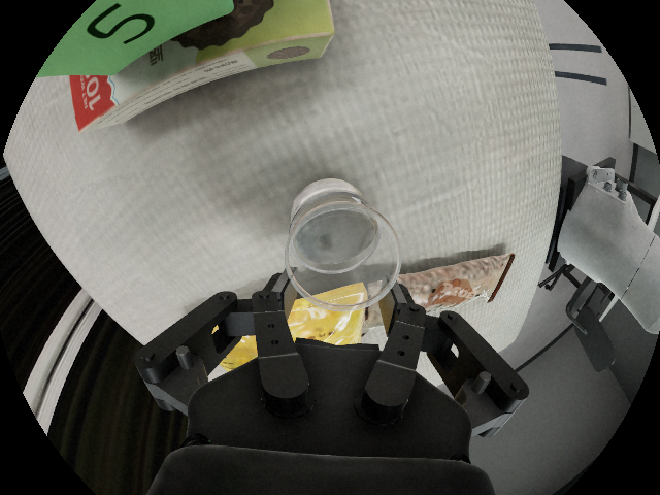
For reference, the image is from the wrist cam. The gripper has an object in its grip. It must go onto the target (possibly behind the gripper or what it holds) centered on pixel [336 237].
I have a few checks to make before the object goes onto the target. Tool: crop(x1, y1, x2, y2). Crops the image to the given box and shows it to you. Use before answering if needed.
crop(250, 150, 460, 360)
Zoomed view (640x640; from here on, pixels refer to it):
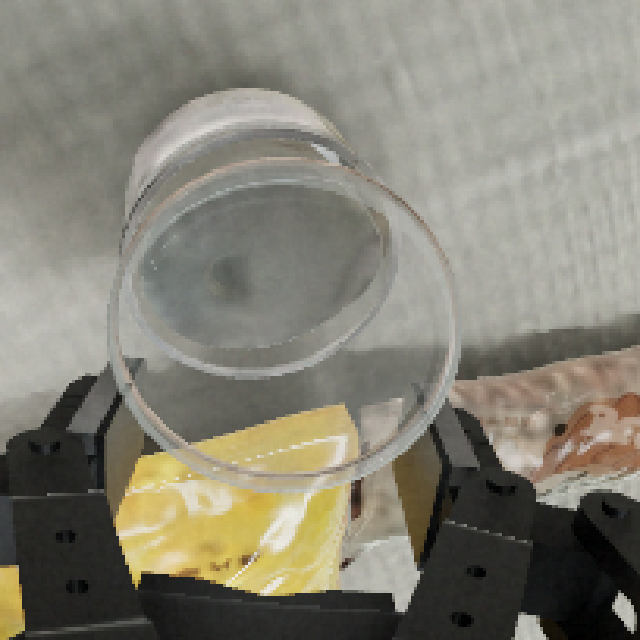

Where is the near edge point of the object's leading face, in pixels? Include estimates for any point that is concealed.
(235, 162)

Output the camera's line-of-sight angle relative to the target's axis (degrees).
32 degrees

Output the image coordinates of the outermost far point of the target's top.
(299, 373)

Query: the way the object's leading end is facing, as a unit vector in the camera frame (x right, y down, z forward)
[0.07, -0.36, 0.93]

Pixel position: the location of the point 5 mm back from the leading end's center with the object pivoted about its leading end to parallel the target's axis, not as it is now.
(289, 348)

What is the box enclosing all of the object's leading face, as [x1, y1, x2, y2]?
[112, 156, 458, 476]

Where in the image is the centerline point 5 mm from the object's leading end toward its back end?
(283, 343)

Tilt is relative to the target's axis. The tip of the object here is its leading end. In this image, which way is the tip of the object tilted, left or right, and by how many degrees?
Right, 8 degrees

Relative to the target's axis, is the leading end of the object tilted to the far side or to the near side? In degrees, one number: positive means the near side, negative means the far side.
-15

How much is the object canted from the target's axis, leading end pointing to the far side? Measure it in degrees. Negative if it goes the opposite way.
15

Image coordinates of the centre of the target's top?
(264, 267)

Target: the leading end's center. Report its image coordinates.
(284, 331)

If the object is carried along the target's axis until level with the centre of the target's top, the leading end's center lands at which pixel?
(264, 270)
